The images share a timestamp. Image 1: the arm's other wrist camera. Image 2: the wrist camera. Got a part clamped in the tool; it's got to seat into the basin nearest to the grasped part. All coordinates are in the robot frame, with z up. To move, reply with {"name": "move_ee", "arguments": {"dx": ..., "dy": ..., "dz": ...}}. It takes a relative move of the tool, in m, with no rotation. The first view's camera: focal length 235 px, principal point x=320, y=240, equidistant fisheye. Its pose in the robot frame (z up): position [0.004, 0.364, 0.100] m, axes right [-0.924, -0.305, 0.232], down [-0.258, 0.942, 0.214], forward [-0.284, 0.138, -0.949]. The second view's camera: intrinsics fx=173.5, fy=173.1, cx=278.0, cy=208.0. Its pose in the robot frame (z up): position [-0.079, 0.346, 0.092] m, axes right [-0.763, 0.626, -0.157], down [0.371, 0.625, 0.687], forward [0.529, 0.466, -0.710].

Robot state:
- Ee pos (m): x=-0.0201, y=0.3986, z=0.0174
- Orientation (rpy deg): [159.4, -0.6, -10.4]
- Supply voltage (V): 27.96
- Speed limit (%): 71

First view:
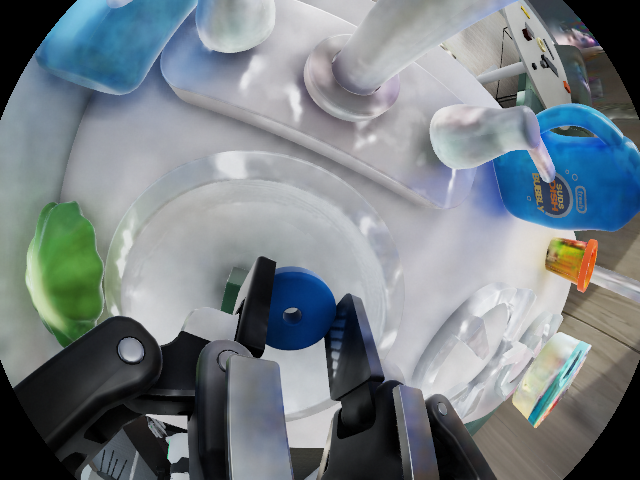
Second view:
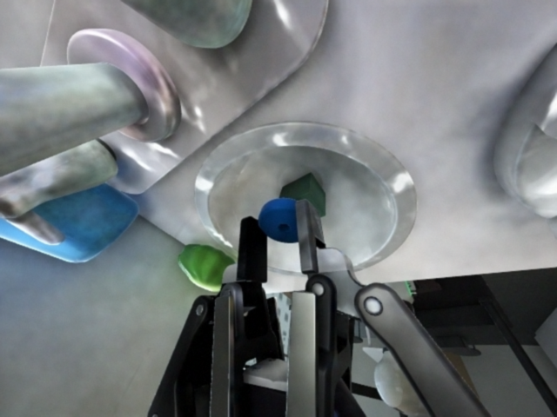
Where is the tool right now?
x=-0.0201, y=0.3986, z=0.0174
